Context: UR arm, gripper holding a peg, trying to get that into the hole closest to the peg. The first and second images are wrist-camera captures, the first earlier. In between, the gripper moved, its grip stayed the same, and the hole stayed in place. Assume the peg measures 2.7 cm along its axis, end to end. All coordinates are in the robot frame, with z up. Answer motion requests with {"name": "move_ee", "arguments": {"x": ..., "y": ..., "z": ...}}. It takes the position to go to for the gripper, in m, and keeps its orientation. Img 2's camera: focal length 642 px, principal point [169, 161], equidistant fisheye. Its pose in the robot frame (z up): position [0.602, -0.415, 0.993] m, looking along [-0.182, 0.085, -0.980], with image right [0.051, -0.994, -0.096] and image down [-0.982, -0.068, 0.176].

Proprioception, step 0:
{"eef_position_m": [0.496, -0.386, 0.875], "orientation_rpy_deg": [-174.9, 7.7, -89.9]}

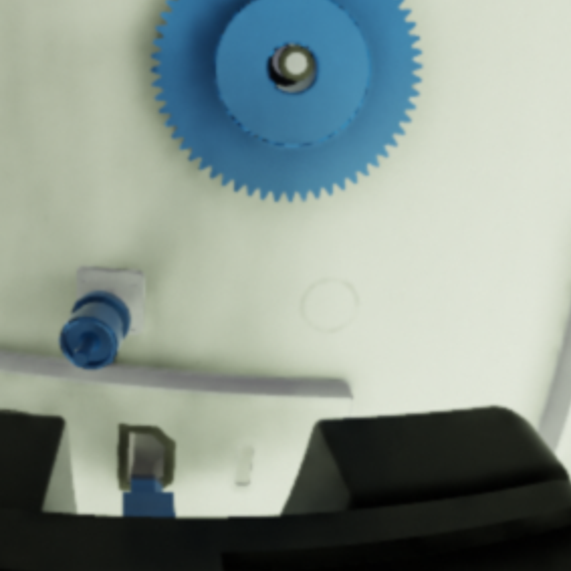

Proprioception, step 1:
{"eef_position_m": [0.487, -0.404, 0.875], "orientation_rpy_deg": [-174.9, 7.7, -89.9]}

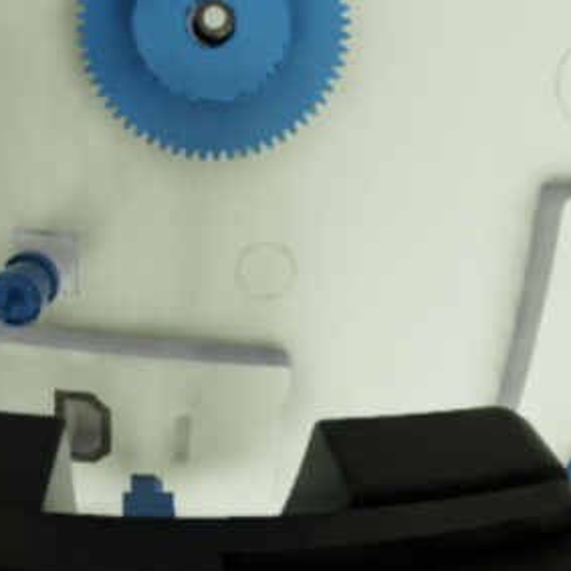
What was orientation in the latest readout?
[-174.9, 7.7, -89.9]

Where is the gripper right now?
[0.487, -0.404, 0.875]

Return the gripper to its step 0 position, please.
{"name": "move_ee", "arguments": {"x": 0.496, "y": -0.386, "z": 0.875}}
